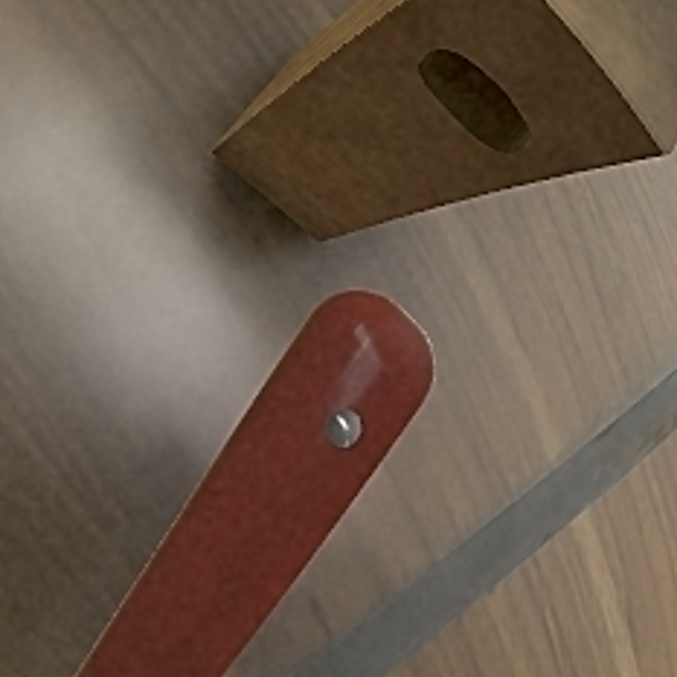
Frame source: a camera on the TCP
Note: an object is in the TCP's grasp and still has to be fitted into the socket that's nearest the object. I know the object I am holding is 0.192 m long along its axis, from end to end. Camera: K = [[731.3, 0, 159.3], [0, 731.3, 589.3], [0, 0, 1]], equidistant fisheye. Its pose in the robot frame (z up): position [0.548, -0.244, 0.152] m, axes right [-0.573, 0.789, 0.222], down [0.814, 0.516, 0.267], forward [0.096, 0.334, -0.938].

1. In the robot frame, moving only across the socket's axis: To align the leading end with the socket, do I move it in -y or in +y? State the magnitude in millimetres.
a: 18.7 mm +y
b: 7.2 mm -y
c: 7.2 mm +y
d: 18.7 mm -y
b

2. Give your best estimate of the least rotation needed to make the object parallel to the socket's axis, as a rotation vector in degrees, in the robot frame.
[0, -3, -2]

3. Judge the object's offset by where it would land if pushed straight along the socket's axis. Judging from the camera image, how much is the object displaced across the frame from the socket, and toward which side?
7.2 mm toward the right

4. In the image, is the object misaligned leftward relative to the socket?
No

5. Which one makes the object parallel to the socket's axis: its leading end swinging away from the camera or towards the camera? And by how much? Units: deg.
4° away

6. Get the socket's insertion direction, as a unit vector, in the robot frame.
[-1.00, 0.00, 0.00]

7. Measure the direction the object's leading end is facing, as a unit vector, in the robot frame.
[-1.00, -0.04, 0.06]
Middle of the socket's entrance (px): (476, 102)
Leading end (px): (399, 312)
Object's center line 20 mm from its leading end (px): (309, 445)
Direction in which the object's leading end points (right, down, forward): [0.56, -0.82, -0.17]
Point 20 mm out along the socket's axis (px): (407, 197)
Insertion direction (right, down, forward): [0.57, -0.81, -0.10]
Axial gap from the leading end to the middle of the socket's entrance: 33.5 mm
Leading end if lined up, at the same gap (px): (351, 273)
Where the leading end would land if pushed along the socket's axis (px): (517, 137)
